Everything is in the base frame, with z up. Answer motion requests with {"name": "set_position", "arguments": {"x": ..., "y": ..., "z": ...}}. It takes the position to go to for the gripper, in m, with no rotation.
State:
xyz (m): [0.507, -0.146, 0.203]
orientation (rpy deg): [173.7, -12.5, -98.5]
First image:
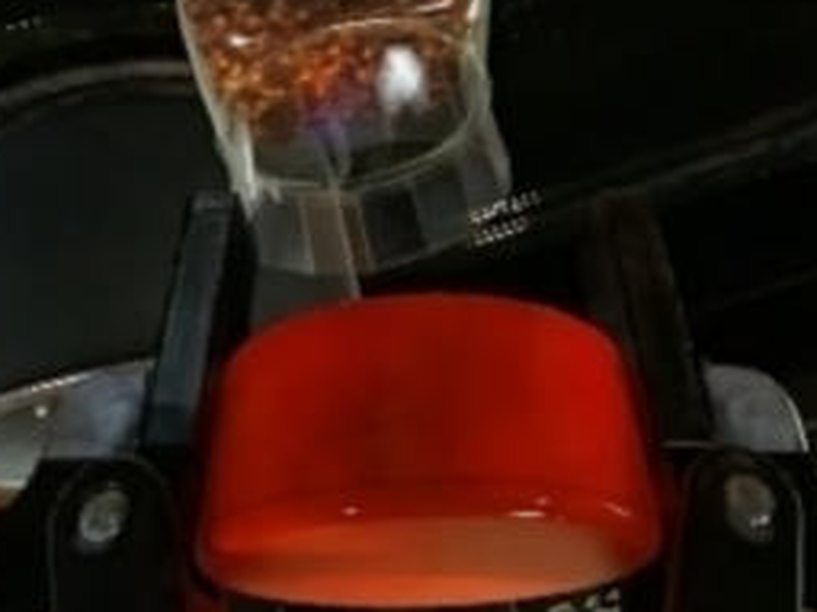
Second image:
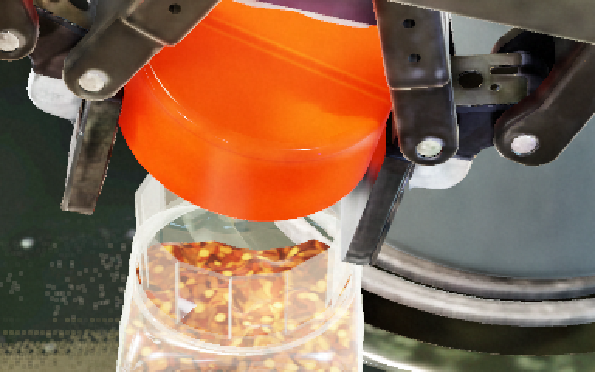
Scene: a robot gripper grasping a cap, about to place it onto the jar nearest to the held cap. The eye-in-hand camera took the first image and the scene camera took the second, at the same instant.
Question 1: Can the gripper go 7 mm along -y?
{"name": "set_position", "arguments": {"x": 0.507, "y": -0.153, "z": 0.203}}
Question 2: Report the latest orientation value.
[173.7, -12.5, -98.5]
